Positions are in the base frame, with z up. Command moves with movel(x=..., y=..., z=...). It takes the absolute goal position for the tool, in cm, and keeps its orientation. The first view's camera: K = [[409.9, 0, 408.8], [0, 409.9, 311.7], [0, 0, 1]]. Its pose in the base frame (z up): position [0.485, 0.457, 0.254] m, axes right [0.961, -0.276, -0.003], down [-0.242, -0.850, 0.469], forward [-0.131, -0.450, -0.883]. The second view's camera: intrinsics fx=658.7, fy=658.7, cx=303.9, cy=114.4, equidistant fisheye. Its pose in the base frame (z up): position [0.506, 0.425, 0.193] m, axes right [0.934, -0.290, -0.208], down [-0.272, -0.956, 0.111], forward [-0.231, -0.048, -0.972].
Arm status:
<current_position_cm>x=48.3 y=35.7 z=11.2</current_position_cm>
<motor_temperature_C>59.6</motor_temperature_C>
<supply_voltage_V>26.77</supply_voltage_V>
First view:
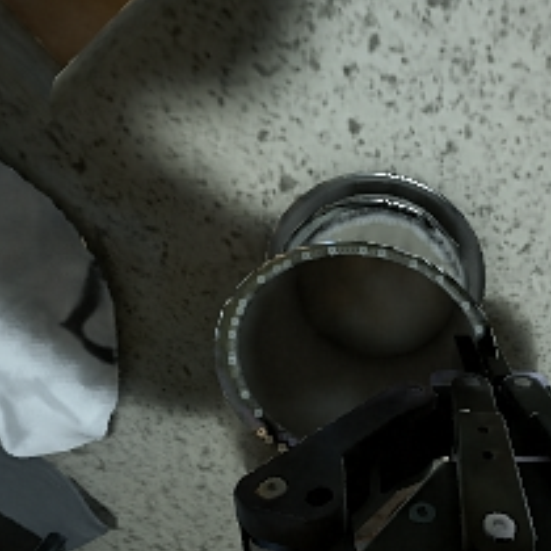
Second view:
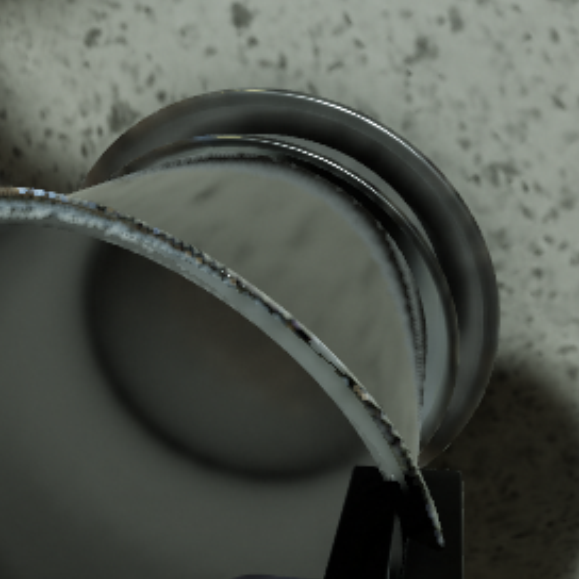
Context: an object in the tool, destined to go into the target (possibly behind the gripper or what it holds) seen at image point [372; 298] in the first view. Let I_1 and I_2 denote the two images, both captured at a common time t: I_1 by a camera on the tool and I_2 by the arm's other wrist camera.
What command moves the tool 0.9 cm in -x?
movel(x=47.4, y=35.7, z=11.2)
